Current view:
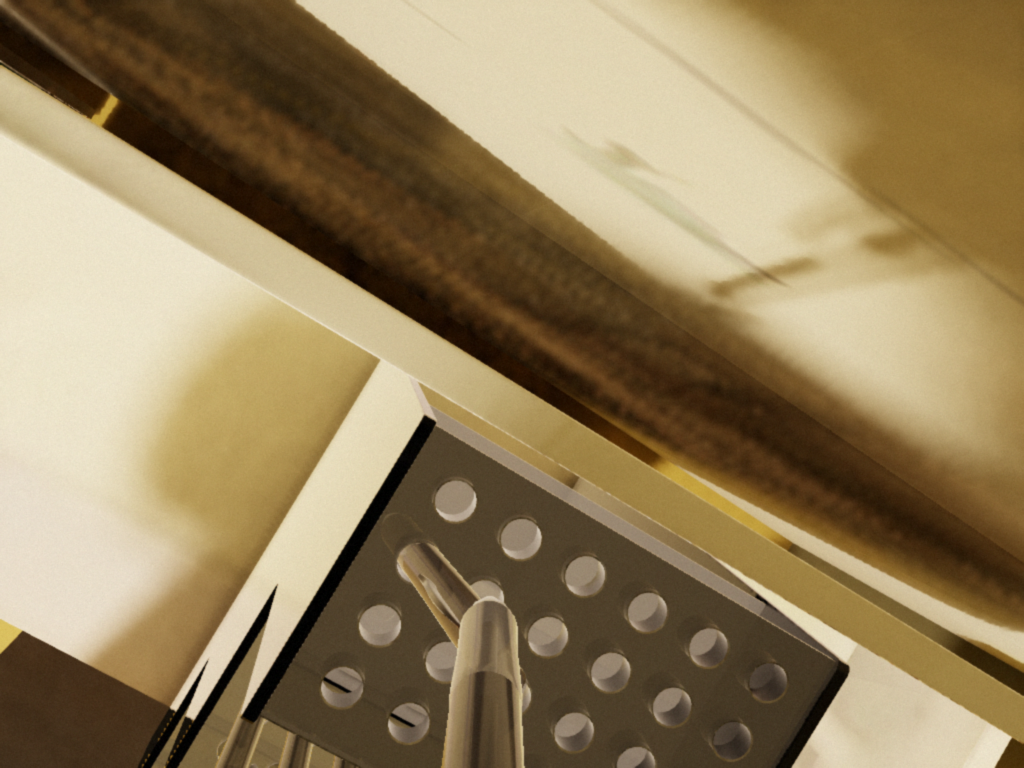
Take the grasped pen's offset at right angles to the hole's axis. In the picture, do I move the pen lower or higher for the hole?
Move it higher in the picture.

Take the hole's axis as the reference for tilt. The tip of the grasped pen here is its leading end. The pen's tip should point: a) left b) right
a

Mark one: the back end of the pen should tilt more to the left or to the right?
right
